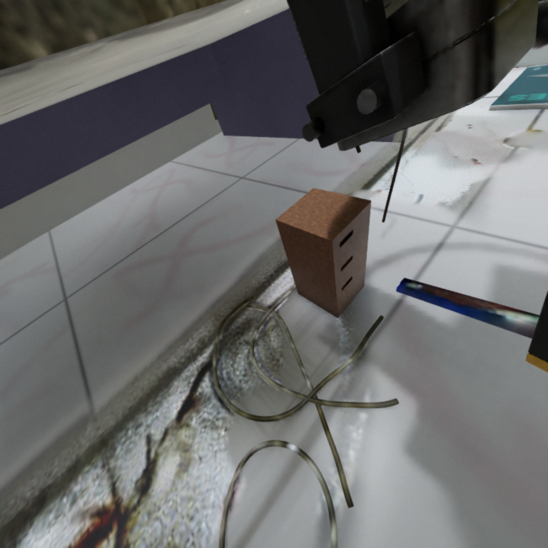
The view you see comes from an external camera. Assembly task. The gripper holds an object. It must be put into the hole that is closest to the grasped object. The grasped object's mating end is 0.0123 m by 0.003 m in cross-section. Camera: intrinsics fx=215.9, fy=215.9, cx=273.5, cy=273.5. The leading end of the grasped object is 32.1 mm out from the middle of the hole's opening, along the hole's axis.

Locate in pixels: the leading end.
(399, 284)

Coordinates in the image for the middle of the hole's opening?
(346, 263)

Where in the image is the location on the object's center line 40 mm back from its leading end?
(505, 317)

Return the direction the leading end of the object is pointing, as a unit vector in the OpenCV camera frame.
[-0.64, -0.29, 0.71]

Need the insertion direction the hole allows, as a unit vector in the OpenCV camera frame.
[-0.69, -0.41, 0.60]

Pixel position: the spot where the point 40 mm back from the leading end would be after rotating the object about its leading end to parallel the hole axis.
(498, 326)

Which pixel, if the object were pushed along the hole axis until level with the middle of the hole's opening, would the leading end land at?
(346, 261)

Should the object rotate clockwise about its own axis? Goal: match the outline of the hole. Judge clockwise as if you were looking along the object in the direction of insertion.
No

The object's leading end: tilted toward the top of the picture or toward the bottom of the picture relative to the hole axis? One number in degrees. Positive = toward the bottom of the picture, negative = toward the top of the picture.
6

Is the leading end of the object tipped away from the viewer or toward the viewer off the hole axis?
Away

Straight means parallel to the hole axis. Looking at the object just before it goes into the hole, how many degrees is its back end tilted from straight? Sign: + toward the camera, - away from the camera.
+7°
